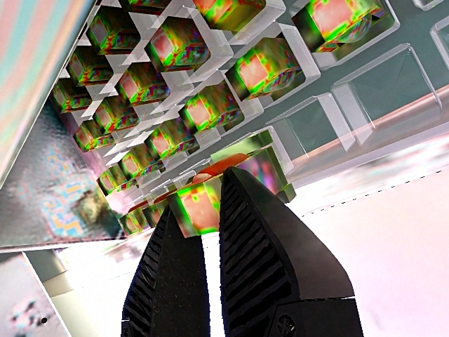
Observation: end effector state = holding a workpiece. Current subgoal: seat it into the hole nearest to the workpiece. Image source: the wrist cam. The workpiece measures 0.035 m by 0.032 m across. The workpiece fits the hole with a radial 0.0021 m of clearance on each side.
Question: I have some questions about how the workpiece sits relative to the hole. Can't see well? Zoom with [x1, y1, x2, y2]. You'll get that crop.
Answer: [150, 60, 390, 300]
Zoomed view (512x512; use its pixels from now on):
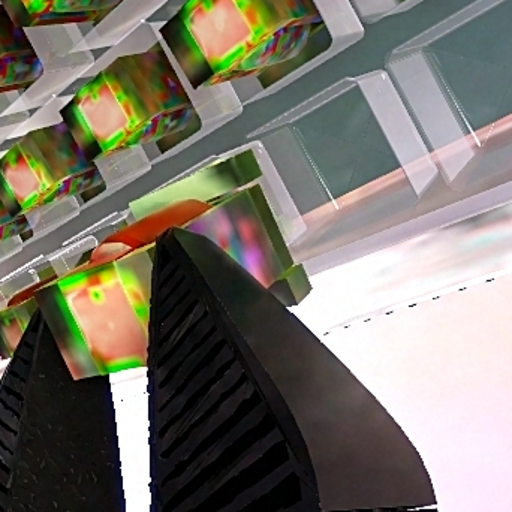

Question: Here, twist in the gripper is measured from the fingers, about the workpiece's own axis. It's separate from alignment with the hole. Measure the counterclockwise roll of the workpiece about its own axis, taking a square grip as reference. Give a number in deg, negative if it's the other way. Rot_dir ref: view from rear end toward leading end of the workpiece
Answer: -7

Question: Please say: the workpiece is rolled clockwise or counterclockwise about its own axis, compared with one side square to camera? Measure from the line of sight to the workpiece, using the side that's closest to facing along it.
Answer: Clockwise

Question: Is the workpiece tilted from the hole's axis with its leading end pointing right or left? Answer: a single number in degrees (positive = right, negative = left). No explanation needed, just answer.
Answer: -1

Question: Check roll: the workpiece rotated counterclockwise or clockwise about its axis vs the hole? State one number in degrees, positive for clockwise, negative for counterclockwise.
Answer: 5

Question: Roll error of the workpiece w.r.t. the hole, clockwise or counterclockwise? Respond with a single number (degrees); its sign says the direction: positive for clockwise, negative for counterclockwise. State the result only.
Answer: 5

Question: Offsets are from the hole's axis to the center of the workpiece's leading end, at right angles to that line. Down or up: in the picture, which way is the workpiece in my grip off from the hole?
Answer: down

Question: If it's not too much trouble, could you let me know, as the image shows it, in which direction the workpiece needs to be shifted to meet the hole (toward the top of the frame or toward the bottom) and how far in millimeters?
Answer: Toward the top of the frame, 6.8 mm
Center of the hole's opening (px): (323, 171)
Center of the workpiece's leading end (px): (235, 232)
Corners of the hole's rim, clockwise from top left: (237, 140), (352, 72), (422, 206), (298, 256)
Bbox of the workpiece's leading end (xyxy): [171, 156, 305, 299]
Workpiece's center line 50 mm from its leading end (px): (113, 316)
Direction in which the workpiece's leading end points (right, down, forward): [0.55, -0.31, 0.77]
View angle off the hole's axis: 25 deg
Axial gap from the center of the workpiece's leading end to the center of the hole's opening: 40.5 mm
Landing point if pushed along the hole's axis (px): (299, 189)
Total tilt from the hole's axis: 1 deg
